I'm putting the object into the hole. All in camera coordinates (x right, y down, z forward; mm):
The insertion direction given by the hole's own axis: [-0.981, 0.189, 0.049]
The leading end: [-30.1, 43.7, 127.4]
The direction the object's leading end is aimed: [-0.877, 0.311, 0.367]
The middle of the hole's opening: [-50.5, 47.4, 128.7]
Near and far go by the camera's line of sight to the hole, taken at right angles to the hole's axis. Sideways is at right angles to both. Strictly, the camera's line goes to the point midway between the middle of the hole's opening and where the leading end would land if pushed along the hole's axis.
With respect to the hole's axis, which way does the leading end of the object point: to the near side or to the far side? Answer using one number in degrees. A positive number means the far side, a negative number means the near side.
20
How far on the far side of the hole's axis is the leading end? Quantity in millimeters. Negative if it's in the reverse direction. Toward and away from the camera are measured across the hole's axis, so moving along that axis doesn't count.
0
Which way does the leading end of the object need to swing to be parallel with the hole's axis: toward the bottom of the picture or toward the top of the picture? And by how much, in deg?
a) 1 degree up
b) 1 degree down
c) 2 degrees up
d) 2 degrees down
c
